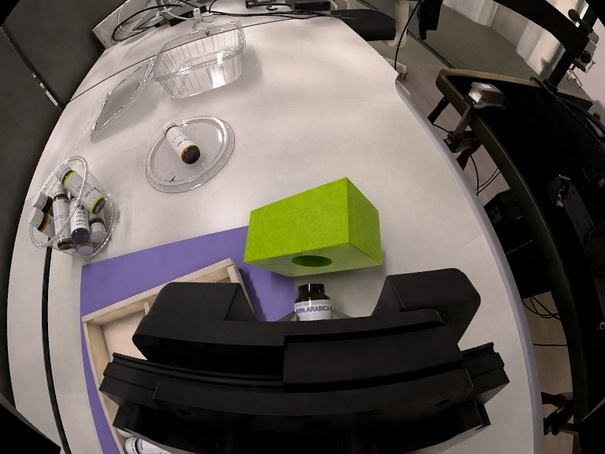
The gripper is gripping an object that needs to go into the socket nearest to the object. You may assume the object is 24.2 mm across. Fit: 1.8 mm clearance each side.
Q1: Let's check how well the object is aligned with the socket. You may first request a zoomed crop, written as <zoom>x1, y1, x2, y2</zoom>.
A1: <zoom>250, 220, 360, 330</zoom>
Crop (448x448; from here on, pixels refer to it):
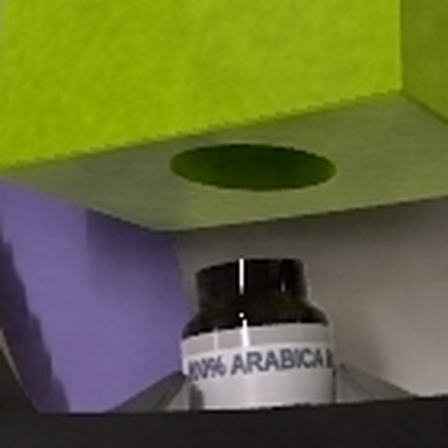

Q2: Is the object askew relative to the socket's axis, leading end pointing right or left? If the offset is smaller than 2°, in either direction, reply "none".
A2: left

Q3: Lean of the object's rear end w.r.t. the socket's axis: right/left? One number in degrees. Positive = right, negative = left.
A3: 7.7

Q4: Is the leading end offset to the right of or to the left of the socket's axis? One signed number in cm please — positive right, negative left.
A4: 0.0
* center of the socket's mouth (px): [252, 169]
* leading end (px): [250, 271]
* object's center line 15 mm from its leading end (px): [258, 361]
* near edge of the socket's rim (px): [253, 144]
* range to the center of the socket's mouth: 16.8 cm
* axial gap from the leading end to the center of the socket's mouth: 1.7 cm
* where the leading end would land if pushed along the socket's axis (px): [254, 173]
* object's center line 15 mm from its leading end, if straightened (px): [246, 362]
